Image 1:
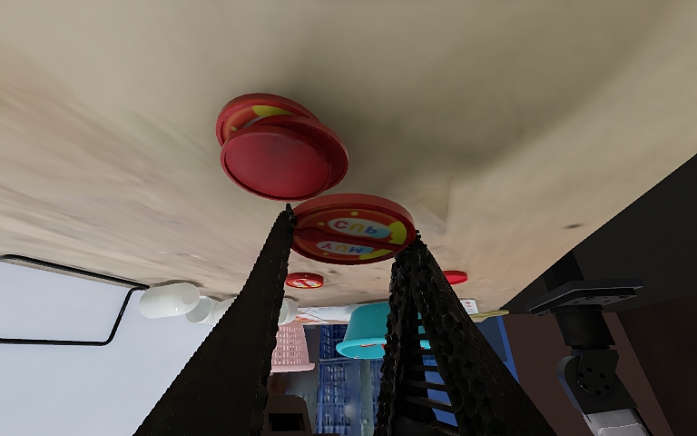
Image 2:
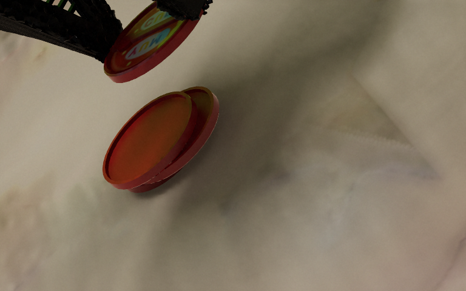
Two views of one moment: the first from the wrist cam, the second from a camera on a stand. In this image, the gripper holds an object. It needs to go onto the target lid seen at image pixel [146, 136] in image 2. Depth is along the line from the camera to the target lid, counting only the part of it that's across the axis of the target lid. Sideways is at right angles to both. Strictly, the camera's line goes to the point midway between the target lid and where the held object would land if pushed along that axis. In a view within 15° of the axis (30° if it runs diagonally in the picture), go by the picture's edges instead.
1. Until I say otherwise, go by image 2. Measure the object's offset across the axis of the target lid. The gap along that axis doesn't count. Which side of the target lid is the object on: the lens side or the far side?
the lens side

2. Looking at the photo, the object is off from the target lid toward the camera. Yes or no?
Yes

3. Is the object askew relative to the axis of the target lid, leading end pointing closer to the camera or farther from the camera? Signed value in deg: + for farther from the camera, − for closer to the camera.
-3

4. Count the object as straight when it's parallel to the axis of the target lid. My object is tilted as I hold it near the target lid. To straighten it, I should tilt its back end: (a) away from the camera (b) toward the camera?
b

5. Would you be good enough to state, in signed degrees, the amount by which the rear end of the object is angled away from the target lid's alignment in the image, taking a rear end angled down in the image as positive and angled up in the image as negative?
-2°

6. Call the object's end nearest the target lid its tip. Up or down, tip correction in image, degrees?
Up 2°
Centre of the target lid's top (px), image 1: [278, 173]
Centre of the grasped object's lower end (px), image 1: [349, 231]
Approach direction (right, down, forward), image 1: [0.01, -0.88, 0.47]
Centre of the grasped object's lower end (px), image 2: [157, 36]
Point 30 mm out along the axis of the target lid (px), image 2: [97, 91]
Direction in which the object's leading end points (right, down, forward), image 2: [0.61, 0.65, 0.45]
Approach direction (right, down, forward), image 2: [0.62, 0.61, 0.50]
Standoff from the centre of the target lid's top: 32.5 mm
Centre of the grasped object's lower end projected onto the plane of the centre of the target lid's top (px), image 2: [208, 89]
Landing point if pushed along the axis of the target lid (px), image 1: [349, 167]
